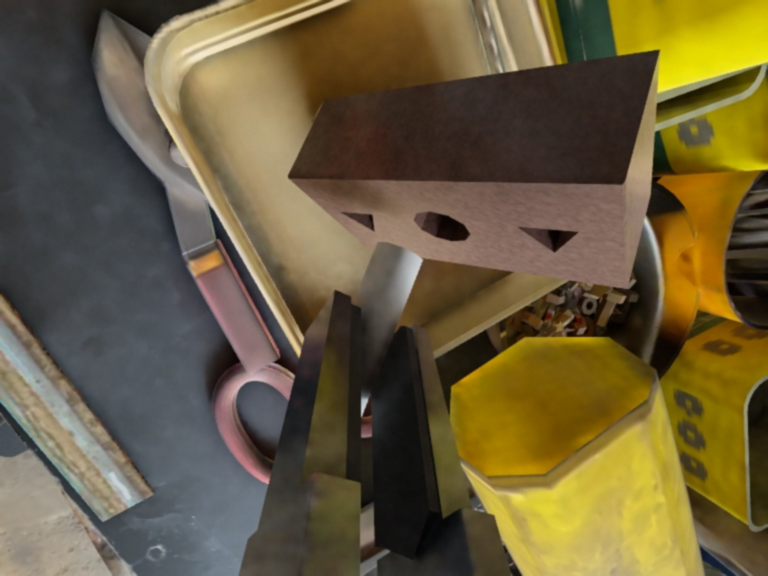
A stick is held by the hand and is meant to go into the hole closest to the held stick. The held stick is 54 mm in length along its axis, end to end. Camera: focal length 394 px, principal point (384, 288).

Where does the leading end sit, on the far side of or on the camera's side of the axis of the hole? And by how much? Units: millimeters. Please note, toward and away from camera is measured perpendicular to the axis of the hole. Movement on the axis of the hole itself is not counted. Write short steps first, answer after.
Leading end at (399, 252), hole at (441, 227)
Gap along the axis ≈ 10.6 mm
Pushed straight in, it lands at (414, 215)
Its miss has a component of 1.9 px towards the camera
Scale that way ≈ 1.62 px/mm
Offset = 1.9 / 1.62 = 1.2 mm
Answer: Camera's side, 1.2 mm
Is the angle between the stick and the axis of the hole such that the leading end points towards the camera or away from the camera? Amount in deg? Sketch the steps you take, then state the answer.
If it were straight, the stick would be seen about 72° from end-on
It's seen about 77° from end-on
Its tail end leans 77 - 72 = 5° away from the camera, so its leading end points towards the camera
Answer: Towards, 5 deg
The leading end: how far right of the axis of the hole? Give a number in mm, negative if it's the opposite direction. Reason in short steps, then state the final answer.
Leading end at (399, 252), hole at (441, 227)
Gap along the axis ≈ 10.6 mm
Pushed straight in, it lands at (414, 215)
Its miss has a component of 29.7 px left
Scale that way ≈ 3.95 px/mm
Offset = 29.7 / 3.95 = 7.5 mm
Answer: -7.5
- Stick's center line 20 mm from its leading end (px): (369, 328)
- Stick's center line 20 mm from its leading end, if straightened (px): (369, 328)
